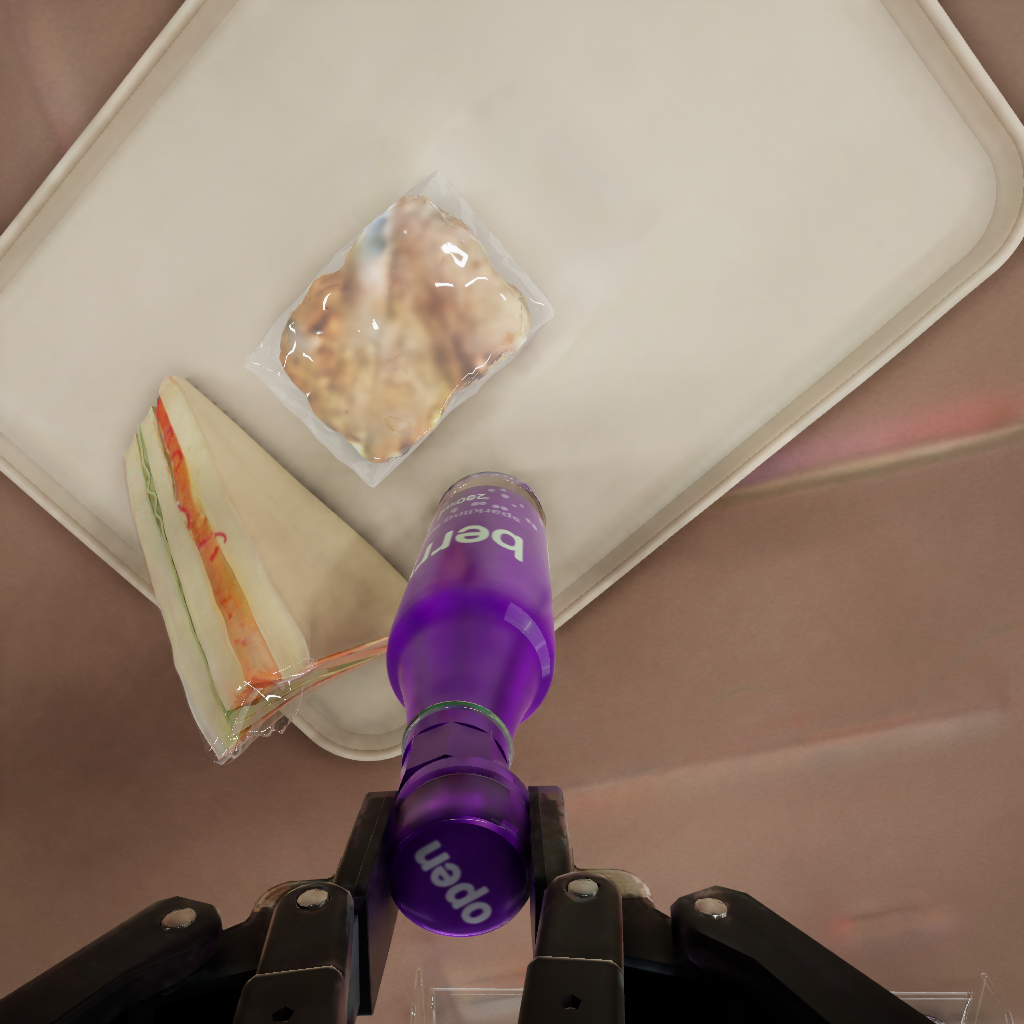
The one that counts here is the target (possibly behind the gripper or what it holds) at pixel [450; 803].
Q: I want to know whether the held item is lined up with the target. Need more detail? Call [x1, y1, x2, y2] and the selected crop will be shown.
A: [350, 670, 600, 920]
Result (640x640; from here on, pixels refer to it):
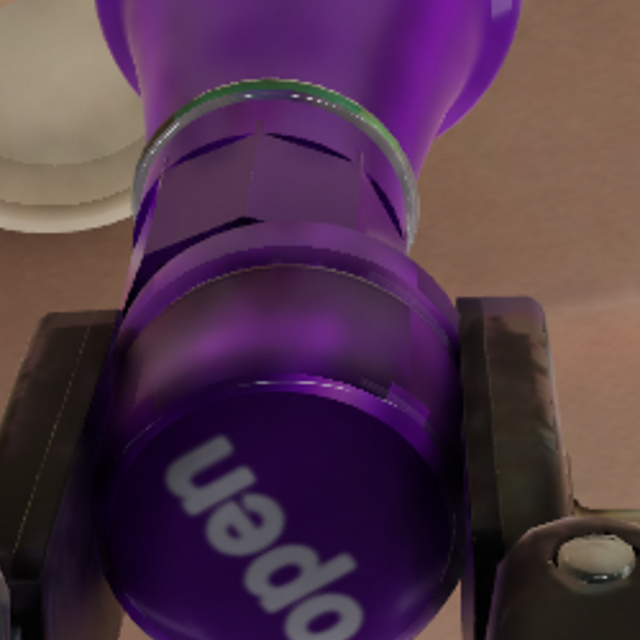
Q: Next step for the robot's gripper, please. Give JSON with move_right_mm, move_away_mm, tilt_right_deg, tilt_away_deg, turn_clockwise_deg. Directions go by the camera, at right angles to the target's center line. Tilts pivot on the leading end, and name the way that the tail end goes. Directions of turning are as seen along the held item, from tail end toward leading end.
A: {"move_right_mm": -3.4, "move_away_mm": 0.0, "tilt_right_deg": -1, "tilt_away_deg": 3, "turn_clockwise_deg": 0}
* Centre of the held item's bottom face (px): [293, 380]
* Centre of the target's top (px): [256, 341]
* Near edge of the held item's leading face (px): [314, 221]
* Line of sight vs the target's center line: 39°
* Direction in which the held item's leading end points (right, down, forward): [-0.01, -0.26, 0.96]
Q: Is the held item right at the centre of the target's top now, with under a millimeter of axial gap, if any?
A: No
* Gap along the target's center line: 4.0 mm
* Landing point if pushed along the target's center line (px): [297, 346]
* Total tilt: 3°
